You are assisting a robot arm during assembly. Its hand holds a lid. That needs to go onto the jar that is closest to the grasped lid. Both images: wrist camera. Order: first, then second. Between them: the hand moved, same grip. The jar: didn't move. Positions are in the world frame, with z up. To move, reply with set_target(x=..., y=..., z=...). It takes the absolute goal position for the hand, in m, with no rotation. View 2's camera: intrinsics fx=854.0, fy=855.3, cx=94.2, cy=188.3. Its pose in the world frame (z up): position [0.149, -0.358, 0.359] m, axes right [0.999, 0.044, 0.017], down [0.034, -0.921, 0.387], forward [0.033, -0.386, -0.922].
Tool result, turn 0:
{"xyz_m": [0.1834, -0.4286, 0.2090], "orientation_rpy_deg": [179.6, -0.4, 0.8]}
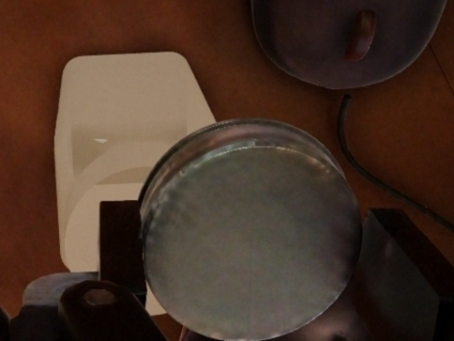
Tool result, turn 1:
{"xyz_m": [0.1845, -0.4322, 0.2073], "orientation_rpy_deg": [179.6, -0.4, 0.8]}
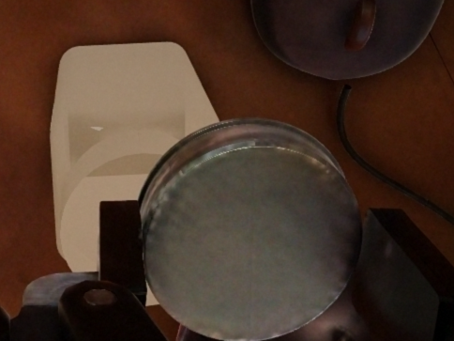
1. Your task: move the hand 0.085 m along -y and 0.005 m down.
set_target(x=0.1845, y=-0.5172, z=0.2023)

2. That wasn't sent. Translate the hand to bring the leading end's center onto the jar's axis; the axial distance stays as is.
set_target(x=0.1667, y=-0.4442, z=0.2073)

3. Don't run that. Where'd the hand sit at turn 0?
[0.1834, -0.4286, 0.2090]
